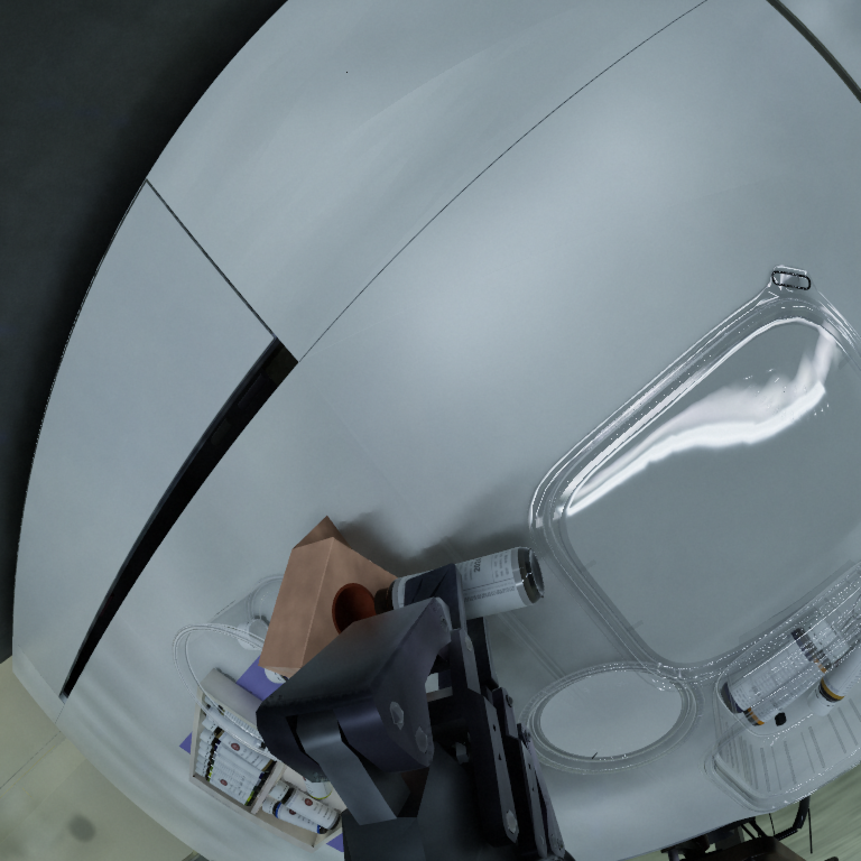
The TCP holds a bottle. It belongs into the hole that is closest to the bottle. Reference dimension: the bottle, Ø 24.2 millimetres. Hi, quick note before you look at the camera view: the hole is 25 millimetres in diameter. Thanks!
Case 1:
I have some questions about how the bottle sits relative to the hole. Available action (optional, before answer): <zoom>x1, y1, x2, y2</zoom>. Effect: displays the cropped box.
<zoom>280, 420, 570, 710</zoom>
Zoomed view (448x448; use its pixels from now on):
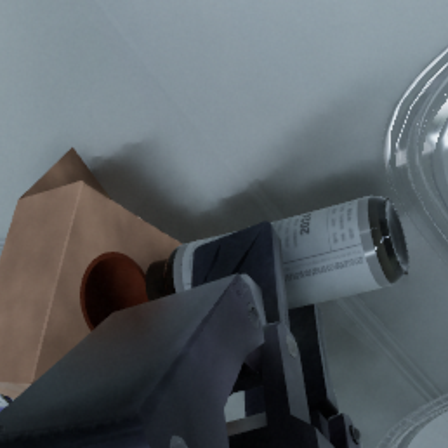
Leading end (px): [162, 290]
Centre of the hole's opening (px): [118, 300]
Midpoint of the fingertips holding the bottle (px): [261, 282]
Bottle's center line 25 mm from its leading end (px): [240, 274]
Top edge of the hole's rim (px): [111, 257]
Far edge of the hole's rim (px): [149, 296]
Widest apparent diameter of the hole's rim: 87 px
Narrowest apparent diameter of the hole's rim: 64 px
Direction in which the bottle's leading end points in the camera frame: [-0.89, 0.34, 0.31]
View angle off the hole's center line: 43 deg
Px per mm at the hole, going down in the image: 3.5
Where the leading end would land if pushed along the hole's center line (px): [150, 292]
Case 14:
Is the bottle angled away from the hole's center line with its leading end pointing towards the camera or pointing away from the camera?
Towards
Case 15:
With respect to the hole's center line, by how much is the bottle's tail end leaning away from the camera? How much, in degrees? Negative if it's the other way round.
+13
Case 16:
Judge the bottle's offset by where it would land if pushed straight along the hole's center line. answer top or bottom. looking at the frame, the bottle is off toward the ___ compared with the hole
top
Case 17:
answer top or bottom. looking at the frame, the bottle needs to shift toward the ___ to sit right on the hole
bottom
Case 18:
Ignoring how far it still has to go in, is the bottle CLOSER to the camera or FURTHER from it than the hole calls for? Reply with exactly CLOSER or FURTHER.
FURTHER
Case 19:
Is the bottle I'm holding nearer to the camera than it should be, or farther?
It's farther than it should be.
